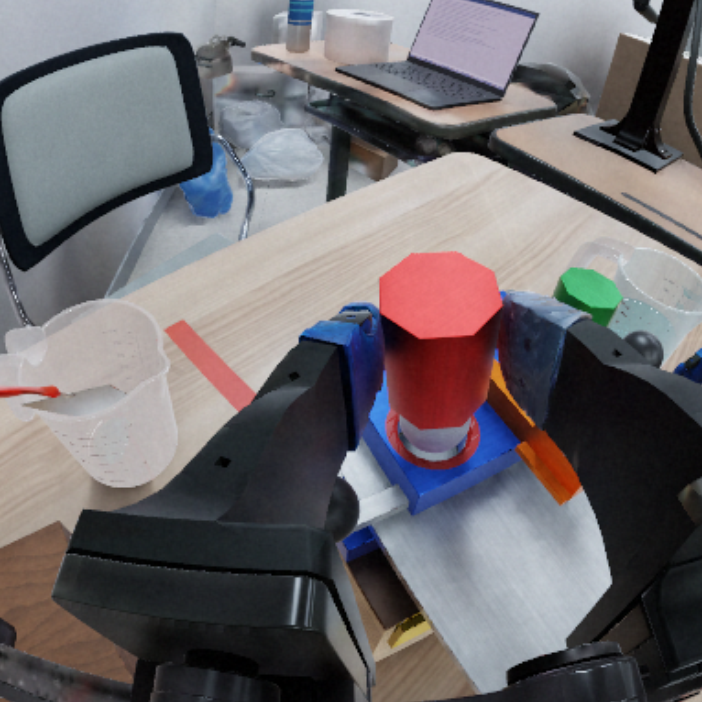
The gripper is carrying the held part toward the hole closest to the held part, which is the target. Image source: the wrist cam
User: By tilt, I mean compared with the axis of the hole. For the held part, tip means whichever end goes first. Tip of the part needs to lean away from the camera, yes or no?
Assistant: No

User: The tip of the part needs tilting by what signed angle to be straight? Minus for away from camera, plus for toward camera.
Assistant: +9°

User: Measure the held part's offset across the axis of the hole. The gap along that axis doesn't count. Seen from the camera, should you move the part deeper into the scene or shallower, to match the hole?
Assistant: Deeper

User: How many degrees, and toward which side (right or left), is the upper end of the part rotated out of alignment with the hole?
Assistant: 7° to the left

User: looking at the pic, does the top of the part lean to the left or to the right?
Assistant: left
